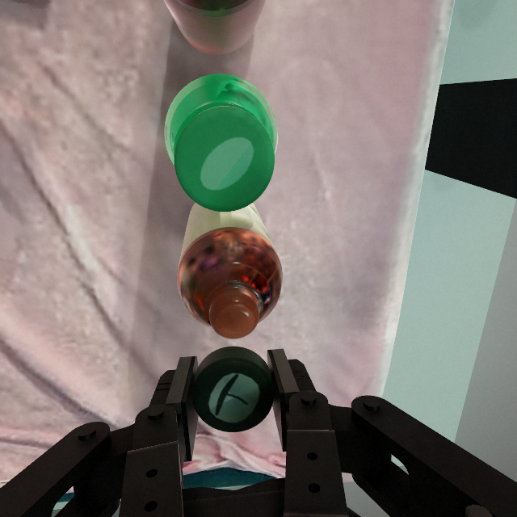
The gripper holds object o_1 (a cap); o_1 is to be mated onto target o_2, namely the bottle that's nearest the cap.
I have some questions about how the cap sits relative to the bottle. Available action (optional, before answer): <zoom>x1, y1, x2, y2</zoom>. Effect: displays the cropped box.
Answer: <zoom>150, 260, 350, 460</zoom>
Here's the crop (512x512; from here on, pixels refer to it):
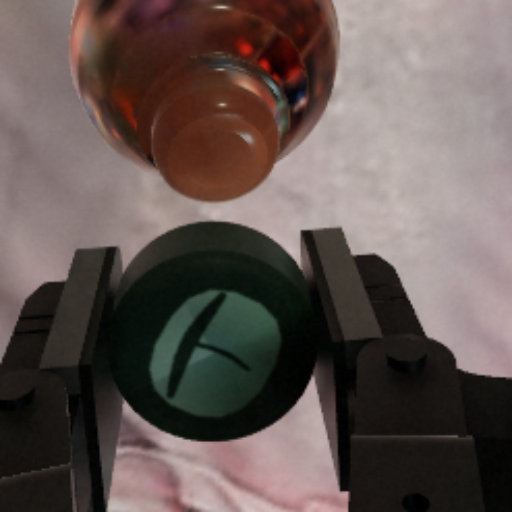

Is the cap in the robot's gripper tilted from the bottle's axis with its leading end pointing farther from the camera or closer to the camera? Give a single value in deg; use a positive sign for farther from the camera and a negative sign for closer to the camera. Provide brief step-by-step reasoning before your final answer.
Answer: If it were straight, the cap would be seen about 41° from end-on
It's seen about 26° from end-on
Its tail end leans 41 - 26 = 15° closer to the camera, so its leading end points farther from the camera
=> 15

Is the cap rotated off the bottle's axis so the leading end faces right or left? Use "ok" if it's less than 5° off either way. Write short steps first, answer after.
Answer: Leading end at [214, 305]
10 mm back along its center line: [215, 336]
If it were straight, that would be at [217, 351]
The difference has a component of 0.6 px left
At about 6.71 px/mm, that's 0.6 / 6.71 = 0.1 mm
Its tail end leans asin(0.1 / 10) = 1° that way, so its leading end points right
=> ok

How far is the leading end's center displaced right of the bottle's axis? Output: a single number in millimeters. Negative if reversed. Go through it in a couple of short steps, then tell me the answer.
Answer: Leading end at [214, 305], bottle at [217, 160]
Gap along the axis ≈ 39.9 mm
Pushed straight on, it lands at [205, 166]
Its miss has a component of 12.9 px left
Scale that way ≈ 5.04 px/mm
Offset = 12.9 / 5.04 = 2.6 mm
=> -2.6

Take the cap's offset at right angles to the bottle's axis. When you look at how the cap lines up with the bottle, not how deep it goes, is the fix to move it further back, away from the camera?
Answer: No

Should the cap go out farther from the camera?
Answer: No

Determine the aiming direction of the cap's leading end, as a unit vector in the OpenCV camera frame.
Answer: [-0.09, -0.13, 0.99]

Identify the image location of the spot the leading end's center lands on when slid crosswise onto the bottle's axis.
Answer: [230, 298]

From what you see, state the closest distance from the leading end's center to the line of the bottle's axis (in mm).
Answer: 2.8
